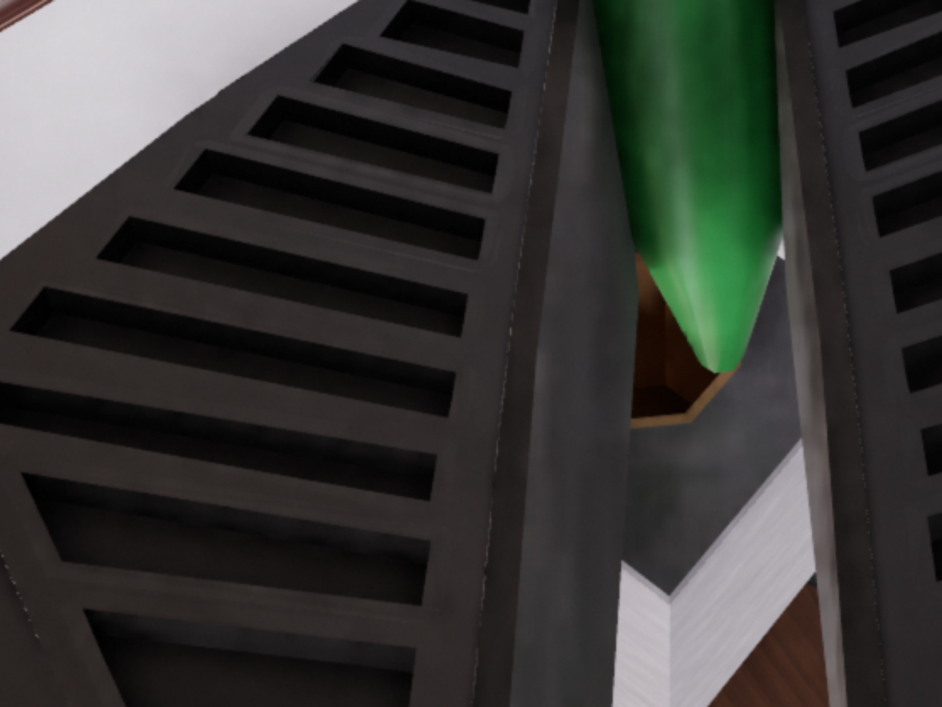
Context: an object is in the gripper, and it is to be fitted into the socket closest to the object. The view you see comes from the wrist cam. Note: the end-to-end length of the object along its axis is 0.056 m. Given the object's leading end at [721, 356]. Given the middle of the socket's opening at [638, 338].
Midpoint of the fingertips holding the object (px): [696, 114]
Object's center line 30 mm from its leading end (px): [692, 56]
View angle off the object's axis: 33.5 degrees
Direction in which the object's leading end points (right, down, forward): [0.07, 0.60, 0.80]
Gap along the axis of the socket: 3.9 mm
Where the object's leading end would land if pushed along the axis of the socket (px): [719, 382]
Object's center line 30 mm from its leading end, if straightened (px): [735, 101]

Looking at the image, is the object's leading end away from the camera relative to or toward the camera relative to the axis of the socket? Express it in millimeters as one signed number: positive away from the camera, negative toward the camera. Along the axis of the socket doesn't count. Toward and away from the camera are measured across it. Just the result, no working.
-3.4

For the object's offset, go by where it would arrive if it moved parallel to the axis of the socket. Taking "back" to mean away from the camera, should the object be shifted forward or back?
back

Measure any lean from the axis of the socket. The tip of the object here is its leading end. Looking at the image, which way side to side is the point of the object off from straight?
Right

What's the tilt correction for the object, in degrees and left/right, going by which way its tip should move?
4.5° left

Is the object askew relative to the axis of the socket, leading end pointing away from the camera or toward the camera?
Toward

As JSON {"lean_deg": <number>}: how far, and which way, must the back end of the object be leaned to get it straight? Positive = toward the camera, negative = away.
{"lean_deg": 6.1}
